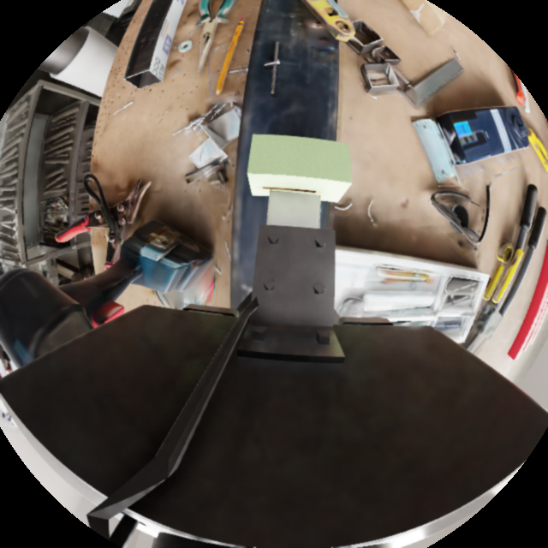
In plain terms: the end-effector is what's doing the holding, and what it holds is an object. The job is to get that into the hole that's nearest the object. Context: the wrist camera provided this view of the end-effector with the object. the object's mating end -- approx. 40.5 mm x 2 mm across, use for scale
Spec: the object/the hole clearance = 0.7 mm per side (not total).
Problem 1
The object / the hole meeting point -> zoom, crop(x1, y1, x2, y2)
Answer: crop(230, 160, 340, 270)
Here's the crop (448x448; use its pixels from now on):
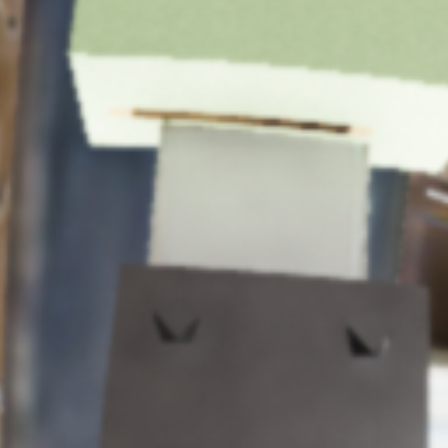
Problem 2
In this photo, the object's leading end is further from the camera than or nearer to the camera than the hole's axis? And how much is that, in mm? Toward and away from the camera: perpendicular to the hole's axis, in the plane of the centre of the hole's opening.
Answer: Further, 1.7 mm
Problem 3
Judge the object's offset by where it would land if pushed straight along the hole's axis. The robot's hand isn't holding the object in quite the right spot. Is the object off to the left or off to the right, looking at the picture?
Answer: It's off to the right.
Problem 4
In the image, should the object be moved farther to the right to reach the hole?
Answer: No
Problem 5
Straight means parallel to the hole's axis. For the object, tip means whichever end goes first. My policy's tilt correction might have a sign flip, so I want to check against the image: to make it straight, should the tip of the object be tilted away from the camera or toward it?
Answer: The tip should be tilted away from the camera.
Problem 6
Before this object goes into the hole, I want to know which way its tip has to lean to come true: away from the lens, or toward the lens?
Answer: Away from the lens
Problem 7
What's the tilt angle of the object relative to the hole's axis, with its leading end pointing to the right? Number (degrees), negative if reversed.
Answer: 0
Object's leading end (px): x=265, y=130
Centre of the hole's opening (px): x=241, y=120
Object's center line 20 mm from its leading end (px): x=260, y=227
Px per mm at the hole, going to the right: 5.2
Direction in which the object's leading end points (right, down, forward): [0.07, -1.00, 0.02]
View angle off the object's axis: 67 degrees
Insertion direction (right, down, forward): [0.07, -1.00, 0.06]
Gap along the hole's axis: 1.1 mm
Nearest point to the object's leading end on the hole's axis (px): x=241, y=125
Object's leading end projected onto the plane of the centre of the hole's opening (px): x=265, y=125
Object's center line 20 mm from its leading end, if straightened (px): x=261, y=226
